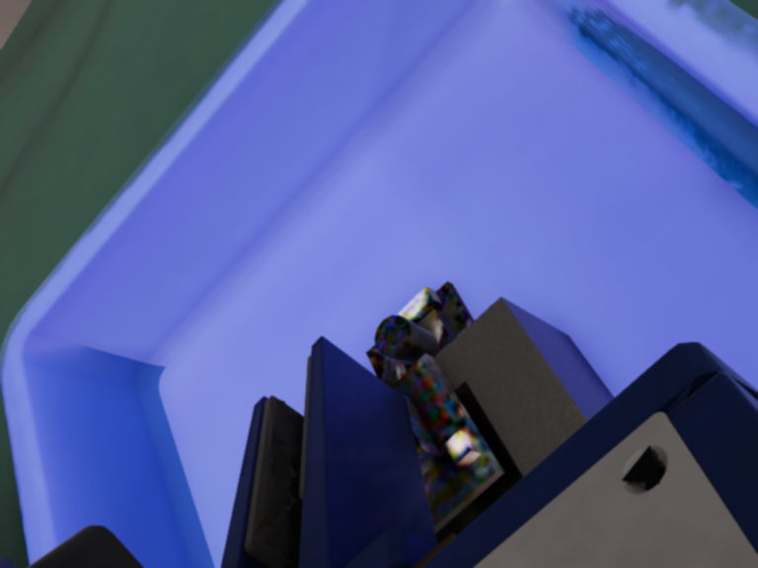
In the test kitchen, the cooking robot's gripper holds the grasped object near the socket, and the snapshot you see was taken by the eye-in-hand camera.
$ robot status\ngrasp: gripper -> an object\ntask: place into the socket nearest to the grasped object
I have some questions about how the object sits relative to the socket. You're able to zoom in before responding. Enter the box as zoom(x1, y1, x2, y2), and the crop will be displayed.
zoom(250, 178, 640, 568)
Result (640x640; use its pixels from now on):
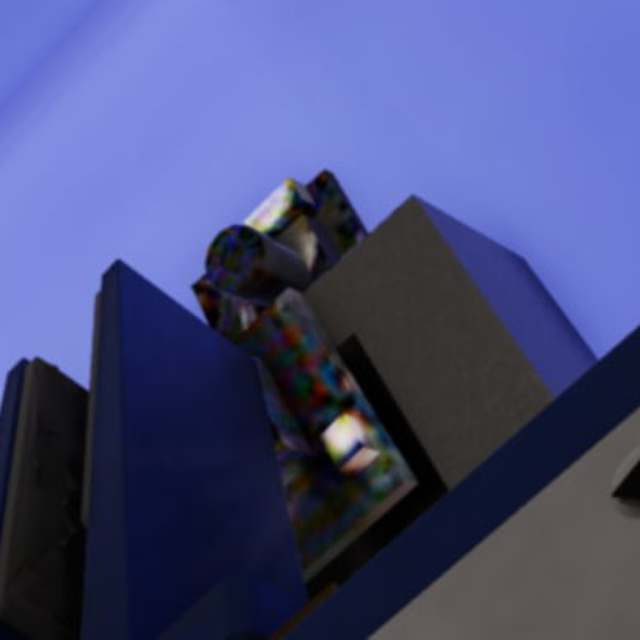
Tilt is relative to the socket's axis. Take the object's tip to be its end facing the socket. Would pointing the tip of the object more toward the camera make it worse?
Yes
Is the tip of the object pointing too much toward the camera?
Yes
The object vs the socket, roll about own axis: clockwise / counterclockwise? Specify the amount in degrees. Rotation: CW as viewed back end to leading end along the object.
2° counterclockwise
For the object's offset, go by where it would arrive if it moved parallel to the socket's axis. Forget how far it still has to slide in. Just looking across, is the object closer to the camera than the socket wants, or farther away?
farther away
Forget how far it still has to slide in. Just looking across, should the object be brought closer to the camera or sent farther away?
closer
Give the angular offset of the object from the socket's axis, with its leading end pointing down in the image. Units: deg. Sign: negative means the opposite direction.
+1
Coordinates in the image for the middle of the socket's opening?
(316, 523)
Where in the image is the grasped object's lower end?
(269, 462)
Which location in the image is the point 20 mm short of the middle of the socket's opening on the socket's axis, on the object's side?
(235, 507)
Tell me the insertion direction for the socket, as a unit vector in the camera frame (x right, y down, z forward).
[0.61, 0.30, 0.73]
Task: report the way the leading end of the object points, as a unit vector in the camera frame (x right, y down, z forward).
[0.63, 0.33, 0.70]
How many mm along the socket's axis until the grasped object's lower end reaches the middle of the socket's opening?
1.4 mm
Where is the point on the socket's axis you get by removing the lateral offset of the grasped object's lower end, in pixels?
(311, 522)
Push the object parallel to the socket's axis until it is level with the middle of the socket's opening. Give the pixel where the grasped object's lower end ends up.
(274, 463)
